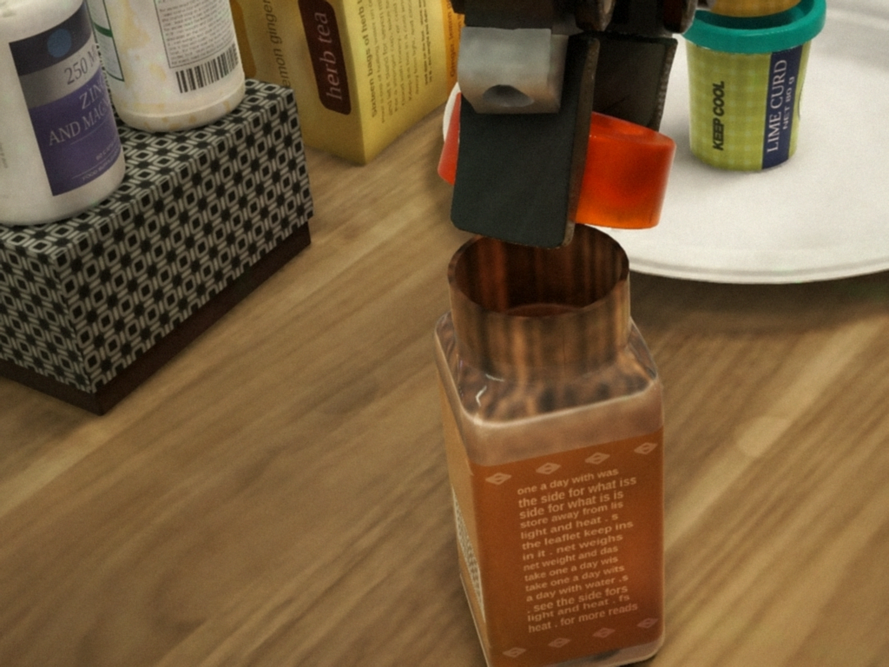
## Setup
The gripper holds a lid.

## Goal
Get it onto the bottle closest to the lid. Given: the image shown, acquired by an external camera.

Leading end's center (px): (547, 196)
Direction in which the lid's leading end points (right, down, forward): [-0.22, 0.94, 0.27]
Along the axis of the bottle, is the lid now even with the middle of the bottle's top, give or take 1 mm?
No
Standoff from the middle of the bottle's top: 17.7 mm
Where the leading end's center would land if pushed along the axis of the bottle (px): (551, 271)
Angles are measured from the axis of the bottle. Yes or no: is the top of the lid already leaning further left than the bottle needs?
no
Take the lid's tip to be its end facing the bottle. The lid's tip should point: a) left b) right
b
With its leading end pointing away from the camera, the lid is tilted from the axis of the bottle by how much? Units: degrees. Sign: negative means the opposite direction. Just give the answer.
-21.6
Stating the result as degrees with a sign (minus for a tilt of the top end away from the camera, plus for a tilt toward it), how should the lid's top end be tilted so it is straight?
+21.6°
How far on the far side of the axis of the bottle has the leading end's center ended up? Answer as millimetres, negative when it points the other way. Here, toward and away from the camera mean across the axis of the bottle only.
-1.8
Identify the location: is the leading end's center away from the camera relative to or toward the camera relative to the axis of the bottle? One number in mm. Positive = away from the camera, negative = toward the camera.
-1.8
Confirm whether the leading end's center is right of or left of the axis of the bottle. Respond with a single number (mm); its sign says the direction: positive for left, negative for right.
-2.8
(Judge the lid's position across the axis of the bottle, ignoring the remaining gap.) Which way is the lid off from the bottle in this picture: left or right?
right
